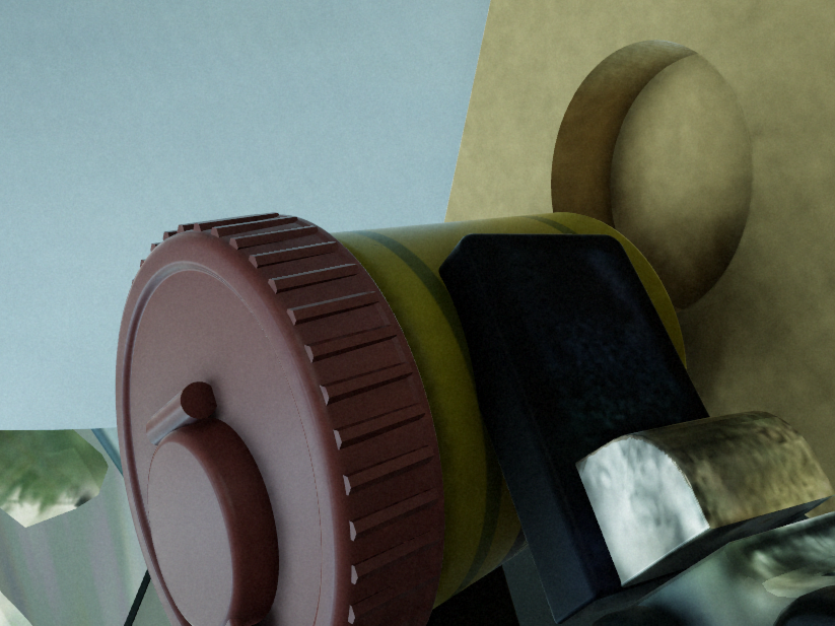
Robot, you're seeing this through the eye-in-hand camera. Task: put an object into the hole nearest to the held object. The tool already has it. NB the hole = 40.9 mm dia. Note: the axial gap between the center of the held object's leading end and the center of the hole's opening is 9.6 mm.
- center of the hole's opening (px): (640,177)
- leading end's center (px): (581,344)
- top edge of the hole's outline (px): (636,42)
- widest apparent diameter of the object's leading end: 277 px
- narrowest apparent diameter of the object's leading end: 190 px
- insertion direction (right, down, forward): [0.76, 0.07, 0.65]
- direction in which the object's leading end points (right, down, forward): [0.69, -0.07, 0.72]
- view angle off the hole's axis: 44 degrees
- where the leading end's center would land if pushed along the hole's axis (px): (629,340)
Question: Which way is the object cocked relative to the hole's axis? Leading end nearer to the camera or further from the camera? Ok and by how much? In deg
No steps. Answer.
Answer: further, 5 degrees
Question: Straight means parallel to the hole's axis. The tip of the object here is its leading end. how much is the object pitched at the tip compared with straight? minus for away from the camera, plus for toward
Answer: -5°
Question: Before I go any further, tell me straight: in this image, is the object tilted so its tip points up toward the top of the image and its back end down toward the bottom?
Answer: Yes
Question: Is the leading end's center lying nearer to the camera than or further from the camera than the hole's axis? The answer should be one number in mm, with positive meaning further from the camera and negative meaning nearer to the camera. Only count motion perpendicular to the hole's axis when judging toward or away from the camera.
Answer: 3.1
